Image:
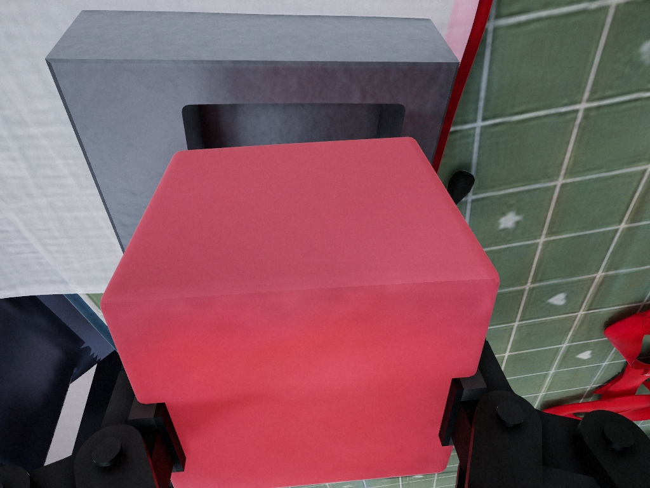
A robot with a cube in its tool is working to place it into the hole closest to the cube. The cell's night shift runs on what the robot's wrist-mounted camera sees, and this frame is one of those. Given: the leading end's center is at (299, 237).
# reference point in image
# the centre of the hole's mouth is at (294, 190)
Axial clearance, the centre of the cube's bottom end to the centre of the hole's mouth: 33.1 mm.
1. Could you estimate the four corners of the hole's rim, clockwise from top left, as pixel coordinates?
(176, 103), (407, 103), (377, 251), (208, 257)

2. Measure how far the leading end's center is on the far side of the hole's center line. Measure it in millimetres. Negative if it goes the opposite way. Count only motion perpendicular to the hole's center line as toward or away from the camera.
-7

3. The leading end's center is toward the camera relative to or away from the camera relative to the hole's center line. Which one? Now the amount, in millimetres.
Toward, 7 mm

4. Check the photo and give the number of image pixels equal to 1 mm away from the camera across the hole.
1.9

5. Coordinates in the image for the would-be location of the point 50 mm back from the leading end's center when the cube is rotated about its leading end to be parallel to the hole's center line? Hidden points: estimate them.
(309, 372)

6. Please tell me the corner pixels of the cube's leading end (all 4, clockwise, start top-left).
(169, 146), (413, 134), (394, 304), (208, 317)

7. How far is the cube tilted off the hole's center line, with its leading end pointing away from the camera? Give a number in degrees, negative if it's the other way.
10

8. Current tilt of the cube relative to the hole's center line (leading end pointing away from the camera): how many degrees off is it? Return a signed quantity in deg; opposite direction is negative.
10

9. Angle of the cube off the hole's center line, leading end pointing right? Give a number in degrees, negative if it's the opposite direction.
0

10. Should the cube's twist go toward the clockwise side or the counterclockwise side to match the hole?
clockwise

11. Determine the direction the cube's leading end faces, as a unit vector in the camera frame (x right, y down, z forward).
[-0.09, -0.59, 0.80]

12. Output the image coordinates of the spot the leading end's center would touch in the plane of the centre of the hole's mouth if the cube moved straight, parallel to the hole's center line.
(294, 176)
